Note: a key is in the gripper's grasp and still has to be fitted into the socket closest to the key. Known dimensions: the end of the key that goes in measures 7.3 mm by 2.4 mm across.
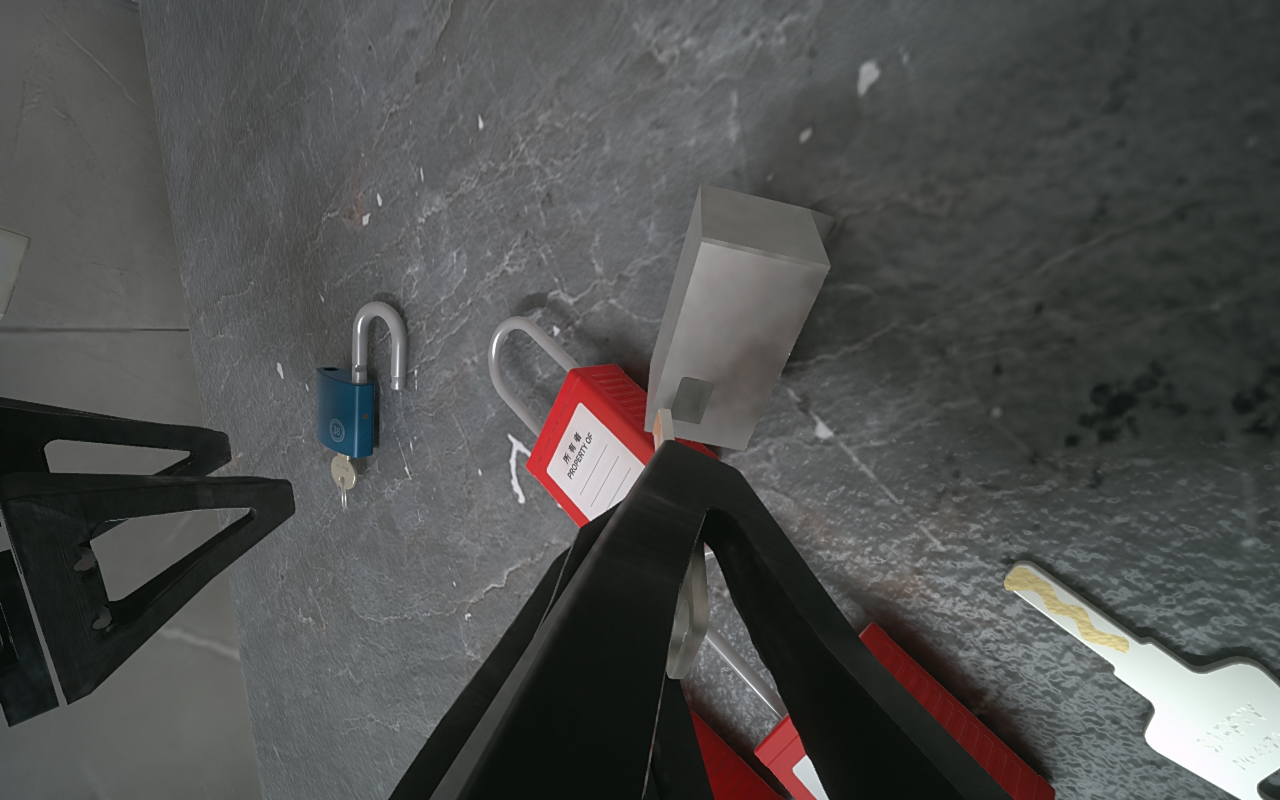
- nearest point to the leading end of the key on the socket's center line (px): (691, 409)
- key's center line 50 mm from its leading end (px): (685, 640)
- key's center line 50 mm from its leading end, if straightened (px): (647, 644)
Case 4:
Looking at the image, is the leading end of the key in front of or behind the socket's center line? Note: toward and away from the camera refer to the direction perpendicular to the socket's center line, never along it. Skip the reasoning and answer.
behind
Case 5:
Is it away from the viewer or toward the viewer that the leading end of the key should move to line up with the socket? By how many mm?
toward, 2.3 mm
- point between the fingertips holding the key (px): (643, 521)
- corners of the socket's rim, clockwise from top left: (682, 375), (715, 382), (699, 424), (668, 418)
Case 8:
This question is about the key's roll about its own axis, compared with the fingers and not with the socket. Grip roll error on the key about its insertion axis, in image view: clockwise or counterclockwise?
counterclockwise
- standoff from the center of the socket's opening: 2.8 mm
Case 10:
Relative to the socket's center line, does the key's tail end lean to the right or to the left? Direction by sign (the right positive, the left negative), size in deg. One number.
6
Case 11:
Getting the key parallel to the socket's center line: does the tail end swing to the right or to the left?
left
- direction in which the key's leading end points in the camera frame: [-0.04, -0.63, 0.78]
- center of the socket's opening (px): (691, 401)
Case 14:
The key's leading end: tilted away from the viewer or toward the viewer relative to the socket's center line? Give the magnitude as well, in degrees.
away, 1°
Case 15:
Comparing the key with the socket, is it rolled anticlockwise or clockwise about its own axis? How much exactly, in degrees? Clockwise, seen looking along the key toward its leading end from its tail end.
anticlockwise, 1°
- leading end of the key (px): (661, 417)
